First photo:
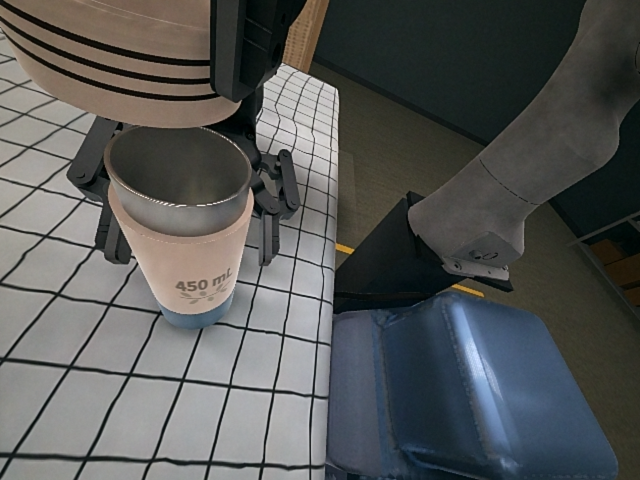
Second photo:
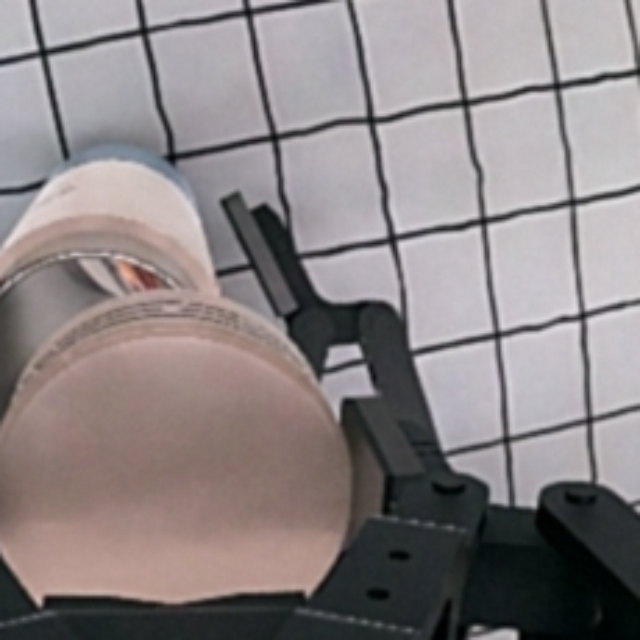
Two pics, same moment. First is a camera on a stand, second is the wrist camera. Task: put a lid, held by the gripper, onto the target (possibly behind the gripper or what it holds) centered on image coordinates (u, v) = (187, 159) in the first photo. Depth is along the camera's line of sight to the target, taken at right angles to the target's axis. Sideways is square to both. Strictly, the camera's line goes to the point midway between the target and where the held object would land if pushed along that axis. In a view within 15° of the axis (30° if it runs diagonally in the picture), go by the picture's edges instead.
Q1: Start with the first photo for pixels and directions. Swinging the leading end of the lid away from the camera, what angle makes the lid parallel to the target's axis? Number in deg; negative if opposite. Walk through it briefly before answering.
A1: Leading end at [149, 71]
10 mm back along its center line: [143, 37]
If it were straight, that would be at [144, 37]
The difference has a component of 0.5 px towards the camera
At about 1.34 px/mm, that's 0.5 / 1.34 = 0.4 mm
Its tail end leans asin(0.4 / 10) = 2° that way, so its leading end points away from the camera
=> -2

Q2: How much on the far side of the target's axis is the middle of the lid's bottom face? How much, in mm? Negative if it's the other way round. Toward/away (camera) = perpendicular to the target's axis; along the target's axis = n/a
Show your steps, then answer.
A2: The first photo: leading end at [149, 71], target at [187, 159]
The second photo: leading end at [168, 447], target at [92, 373]
Let g be the gap along the axis, d the offset away from the first photo's camera, and s the offset to the right in the first photo
s ≈ -8.7 mm
In the first photo it looks 29.2 mm out along the axis: 0.78 g + 0.63 d + 0.03 s = 29.2
In the second photo it looks 16.9 mm across the axis (right is positive): 0.75 d - 0.67 s = 16.9
Solving: g = 25.8 mm, d = 14.8 mm
=> 14.8

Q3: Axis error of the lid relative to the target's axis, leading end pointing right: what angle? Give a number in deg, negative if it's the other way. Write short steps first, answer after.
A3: Leading end at [149, 71]
10 mm back along its center line: [143, 37]
If it were straight, that would be at [144, 37]
The difference has a component of 1.0 px left
At about 3.94 px/mm, that's 1.0 / 3.94 = 0.3 mm
Its tail end leans asin(0.3 / 10) = 2° that way, so its leading end points right
=> 2

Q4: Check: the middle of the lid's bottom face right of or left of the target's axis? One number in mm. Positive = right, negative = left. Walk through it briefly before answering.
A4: Leading end at [149, 71], target at [187, 159]
Gap along the axis ≈ 25.9 mm
Pushed straight on, it lands at [161, 135]
Its miss has a component of 23.4 px left
Scale that way ≈ 2.68 px/mm
Offset = 23.4 / 2.68 = 8.7 mm
=> -8.7

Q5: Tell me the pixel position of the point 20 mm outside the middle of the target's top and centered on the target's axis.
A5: [183, 114]

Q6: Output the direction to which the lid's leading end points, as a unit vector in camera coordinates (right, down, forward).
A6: [-0.36, 0.52, 0.78]

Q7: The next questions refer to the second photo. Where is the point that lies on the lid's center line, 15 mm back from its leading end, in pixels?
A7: [169, 477]

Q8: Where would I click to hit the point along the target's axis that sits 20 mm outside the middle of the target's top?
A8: [86, 406]

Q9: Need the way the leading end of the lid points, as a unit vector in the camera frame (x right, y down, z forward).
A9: [0.00, -0.17, 0.99]

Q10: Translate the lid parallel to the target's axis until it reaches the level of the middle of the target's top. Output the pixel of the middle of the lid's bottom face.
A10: [166, 399]
